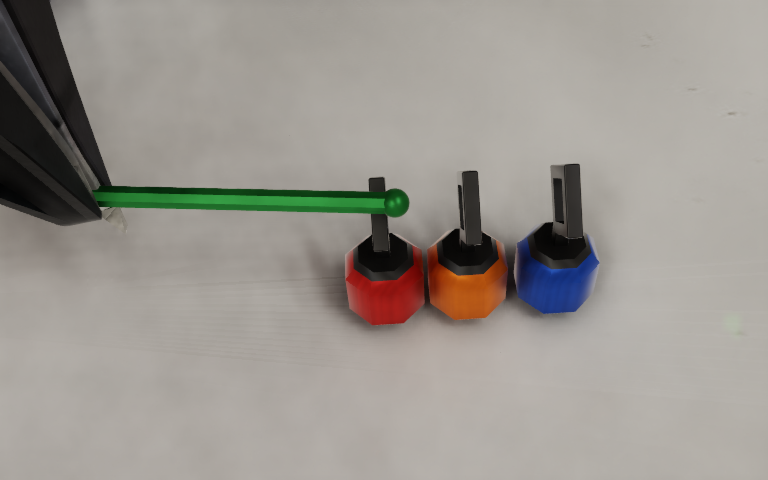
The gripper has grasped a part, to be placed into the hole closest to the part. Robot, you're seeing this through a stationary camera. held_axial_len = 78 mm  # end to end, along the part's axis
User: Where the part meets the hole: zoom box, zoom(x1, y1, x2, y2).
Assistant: zoom(270, 100, 520, 350)
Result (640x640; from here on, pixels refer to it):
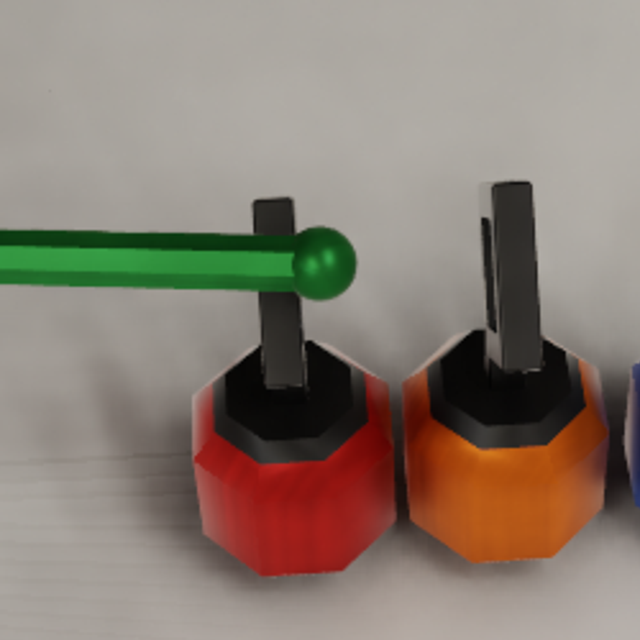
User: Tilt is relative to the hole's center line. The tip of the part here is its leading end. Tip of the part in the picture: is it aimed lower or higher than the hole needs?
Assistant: lower
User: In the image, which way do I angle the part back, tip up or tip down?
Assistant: Tip up
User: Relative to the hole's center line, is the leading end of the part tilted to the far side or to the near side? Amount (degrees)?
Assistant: 6° to the near side
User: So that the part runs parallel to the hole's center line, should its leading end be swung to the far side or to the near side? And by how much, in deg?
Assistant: 6° to the far side
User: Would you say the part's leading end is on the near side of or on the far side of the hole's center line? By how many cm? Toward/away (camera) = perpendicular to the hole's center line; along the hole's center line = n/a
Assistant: Hard to tell from this view: somewhere between 1.7 cm to the near side and 0.6 cm to the near side. A closer look or another angle would help.
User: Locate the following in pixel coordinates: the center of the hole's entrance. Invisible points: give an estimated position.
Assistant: (489, 274)
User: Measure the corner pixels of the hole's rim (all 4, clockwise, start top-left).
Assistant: (481, 217), (491, 219), (498, 334), (488, 326)
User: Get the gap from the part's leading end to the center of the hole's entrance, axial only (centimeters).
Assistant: 1.0
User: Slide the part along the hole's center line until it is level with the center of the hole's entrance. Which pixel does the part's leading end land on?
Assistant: (497, 255)
